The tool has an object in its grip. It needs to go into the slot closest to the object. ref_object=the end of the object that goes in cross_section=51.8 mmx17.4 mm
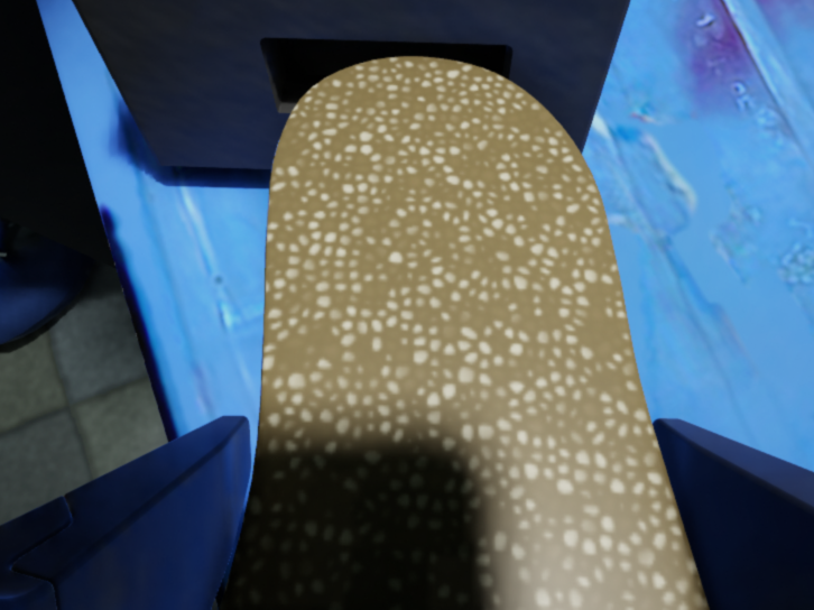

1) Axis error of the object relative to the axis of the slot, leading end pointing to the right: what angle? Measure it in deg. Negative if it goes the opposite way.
-1
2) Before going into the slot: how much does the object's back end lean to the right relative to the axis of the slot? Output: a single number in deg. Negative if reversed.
1
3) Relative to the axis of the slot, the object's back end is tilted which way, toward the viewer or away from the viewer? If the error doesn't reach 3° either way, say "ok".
ok
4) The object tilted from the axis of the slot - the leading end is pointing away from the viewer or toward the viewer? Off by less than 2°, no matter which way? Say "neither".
neither
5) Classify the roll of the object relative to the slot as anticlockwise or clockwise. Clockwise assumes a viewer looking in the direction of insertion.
clockwise
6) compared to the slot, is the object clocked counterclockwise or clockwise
clockwise
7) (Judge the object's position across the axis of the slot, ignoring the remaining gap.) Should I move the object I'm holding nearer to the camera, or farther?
I should move it farther.
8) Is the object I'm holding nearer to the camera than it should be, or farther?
It's nearer than it should be.
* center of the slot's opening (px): (387, 81)
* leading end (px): (423, 84)
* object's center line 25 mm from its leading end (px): (421, 166)
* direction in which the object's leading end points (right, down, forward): [0.02, -0.86, 0.51]
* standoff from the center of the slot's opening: 3.2 mm
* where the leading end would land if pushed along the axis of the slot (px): (424, 75)
